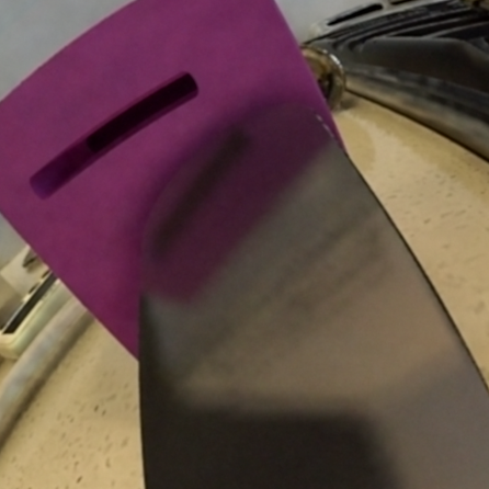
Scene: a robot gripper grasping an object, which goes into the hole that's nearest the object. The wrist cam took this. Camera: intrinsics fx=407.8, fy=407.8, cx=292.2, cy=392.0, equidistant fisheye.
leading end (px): [215, 140]
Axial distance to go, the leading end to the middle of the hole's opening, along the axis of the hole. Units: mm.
Can't tell exactly when looking along the axis: about 0 to 8 mm. A side view would settle it.
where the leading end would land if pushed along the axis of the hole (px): [213, 134]
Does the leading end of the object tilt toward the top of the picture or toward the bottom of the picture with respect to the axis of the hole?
up
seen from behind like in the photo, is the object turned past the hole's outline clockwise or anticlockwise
anticlockwise
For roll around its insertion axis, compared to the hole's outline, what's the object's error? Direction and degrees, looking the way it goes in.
Counterclockwise 11°
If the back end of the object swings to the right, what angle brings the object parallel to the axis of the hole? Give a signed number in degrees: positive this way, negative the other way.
-1
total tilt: 15°
